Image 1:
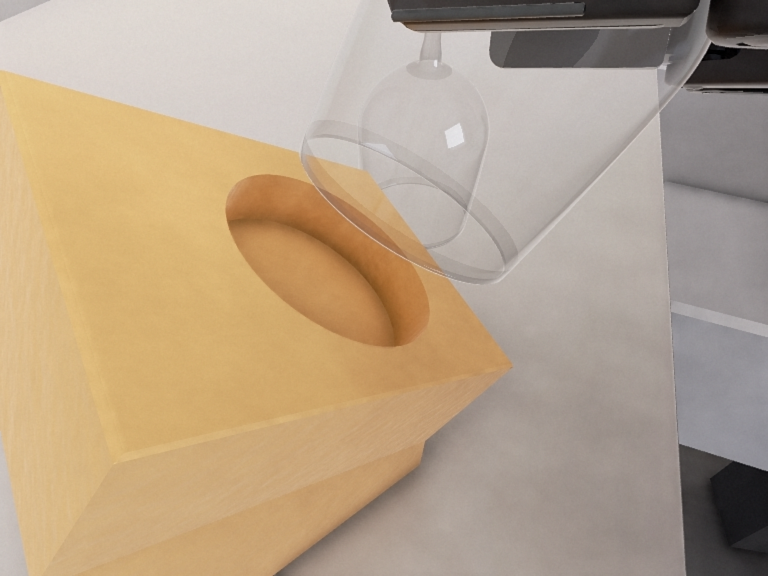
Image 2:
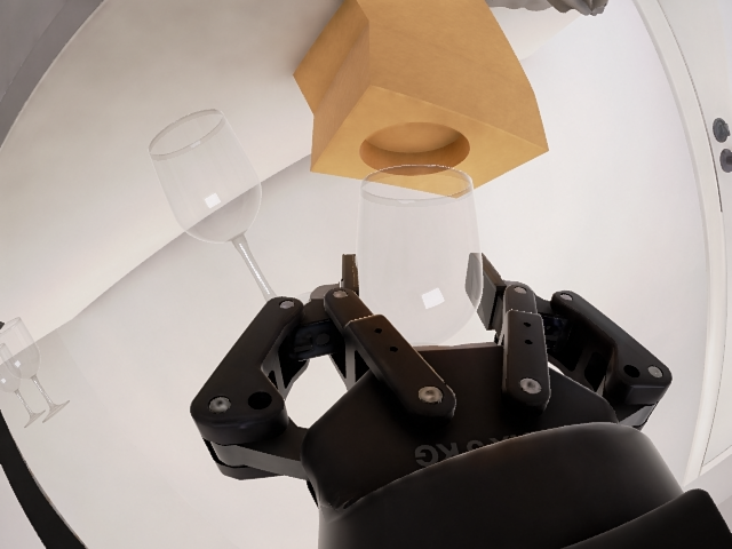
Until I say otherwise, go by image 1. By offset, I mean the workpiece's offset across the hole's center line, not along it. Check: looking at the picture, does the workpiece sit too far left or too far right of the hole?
Too far right

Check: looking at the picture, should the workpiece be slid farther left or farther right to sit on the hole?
Farther left

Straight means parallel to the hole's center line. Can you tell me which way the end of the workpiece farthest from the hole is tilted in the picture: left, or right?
Left

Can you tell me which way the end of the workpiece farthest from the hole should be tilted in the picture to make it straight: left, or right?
Right

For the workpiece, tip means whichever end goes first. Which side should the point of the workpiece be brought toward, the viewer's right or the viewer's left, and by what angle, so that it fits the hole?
The viewer's left, 6°
